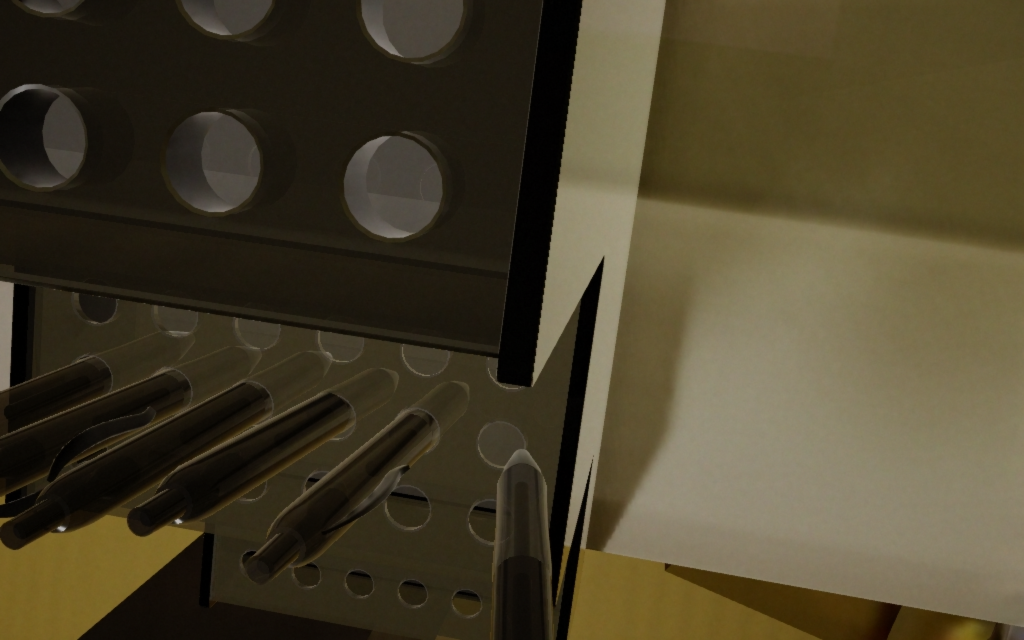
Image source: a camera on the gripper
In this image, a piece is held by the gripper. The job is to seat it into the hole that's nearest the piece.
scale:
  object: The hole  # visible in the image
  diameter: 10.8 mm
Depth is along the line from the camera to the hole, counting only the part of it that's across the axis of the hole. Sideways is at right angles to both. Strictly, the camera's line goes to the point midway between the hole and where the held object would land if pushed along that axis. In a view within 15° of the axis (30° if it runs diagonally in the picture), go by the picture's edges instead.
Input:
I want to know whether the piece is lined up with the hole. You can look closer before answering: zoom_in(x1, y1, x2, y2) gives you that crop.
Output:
zoom_in(430, 390, 580, 540)
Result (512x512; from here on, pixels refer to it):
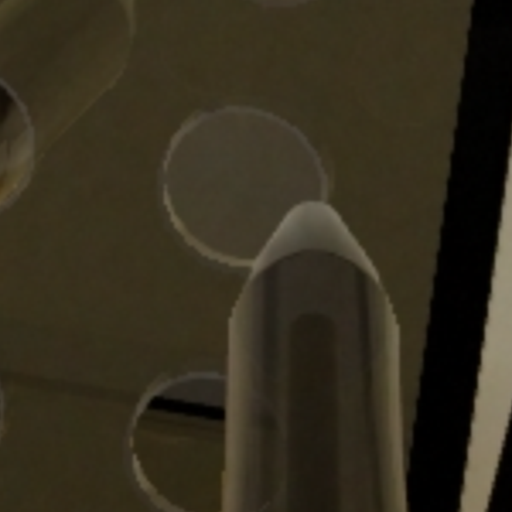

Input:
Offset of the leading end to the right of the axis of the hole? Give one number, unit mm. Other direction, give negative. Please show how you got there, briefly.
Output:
Leading end at x=312, y=221, hole at x=241, y=190
Gap along the axis ≈ 6.3 mm
Pushed straight in, it lands at x=324, y=195
Its miss has a component of 76.0 px to the right
Scale that way ≈ 14.66 px/mm
Offset = 76.0 / 14.66 = 5.2 mm
=> 5.2

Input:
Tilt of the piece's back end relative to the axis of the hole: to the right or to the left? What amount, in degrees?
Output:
Right, 10°

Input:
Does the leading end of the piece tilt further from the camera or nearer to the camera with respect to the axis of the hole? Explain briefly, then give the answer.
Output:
Leading end at x=312, y=221
30 mm back along its center line: x=313, y=431
If it were straight, that would be at x=247, y=361
The difference has a component of 34.7 px further from the camera
At about 16.1 px/mm, that's 34.7 / 16.1 = 2.2 mm
Its back end leans asin(2.2 / 30) = 4° that way, so its leading end points nearer to the camera
=> Nearer

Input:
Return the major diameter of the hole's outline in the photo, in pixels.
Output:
160 px

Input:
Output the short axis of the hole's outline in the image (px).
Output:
152 px

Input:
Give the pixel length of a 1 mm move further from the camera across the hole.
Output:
14.0

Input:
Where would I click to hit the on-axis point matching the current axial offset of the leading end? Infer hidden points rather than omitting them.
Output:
x=228, y=216

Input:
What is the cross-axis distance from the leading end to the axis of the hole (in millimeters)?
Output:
5.7 mm

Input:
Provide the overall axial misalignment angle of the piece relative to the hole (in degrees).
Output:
11°
